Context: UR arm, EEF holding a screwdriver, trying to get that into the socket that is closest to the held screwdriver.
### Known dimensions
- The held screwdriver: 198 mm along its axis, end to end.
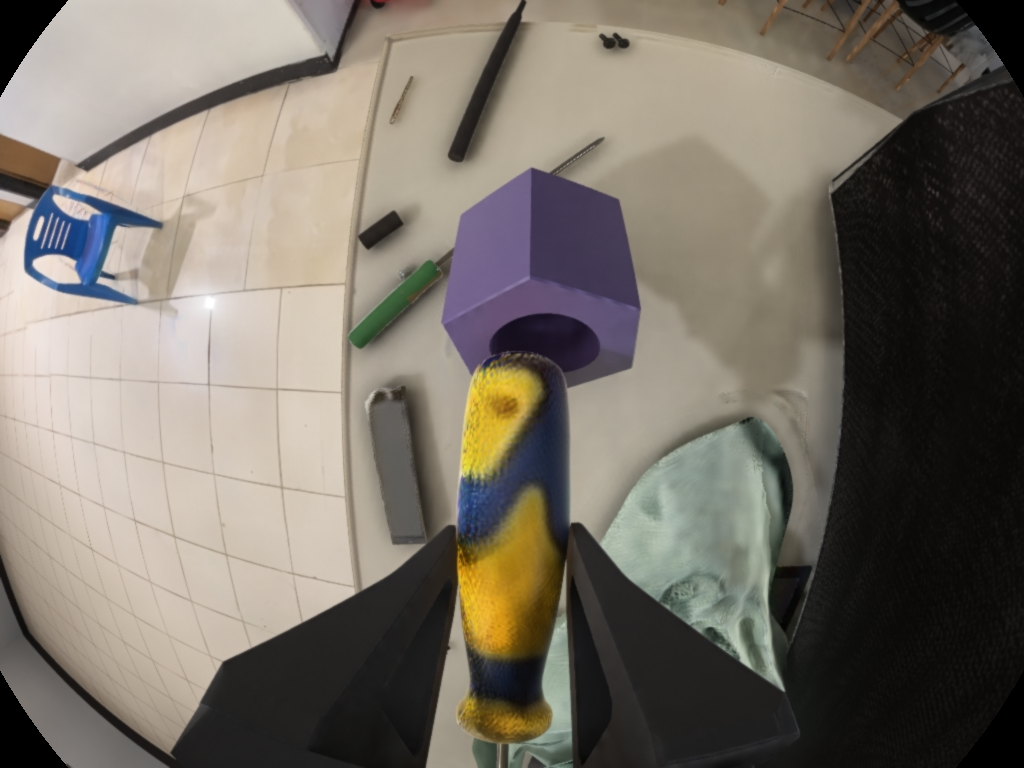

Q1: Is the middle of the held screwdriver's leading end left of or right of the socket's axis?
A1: left
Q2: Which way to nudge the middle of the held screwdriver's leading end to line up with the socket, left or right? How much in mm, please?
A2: right, 7.5 mm
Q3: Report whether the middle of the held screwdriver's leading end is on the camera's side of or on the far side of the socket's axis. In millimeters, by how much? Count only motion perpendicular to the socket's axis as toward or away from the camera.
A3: far side, 4.0 mm
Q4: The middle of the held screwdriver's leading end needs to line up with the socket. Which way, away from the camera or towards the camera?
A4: towards
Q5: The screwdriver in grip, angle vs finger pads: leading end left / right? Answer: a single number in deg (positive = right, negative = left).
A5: -0.5
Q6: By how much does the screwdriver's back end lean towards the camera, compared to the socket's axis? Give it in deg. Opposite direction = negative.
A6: -7.0
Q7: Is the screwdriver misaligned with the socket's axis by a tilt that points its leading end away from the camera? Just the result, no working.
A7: no
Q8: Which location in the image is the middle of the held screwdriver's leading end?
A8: x=519, y=362
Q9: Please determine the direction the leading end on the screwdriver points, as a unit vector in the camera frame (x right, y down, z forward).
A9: [0.04, -0.94, 0.34]
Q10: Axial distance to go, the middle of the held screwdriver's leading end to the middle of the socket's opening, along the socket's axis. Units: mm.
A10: 2.7 mm
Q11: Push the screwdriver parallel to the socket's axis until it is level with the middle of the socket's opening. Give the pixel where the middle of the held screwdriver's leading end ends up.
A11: x=519, y=354
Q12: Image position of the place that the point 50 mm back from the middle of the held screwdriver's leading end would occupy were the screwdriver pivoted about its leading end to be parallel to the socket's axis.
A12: x=512, y=534
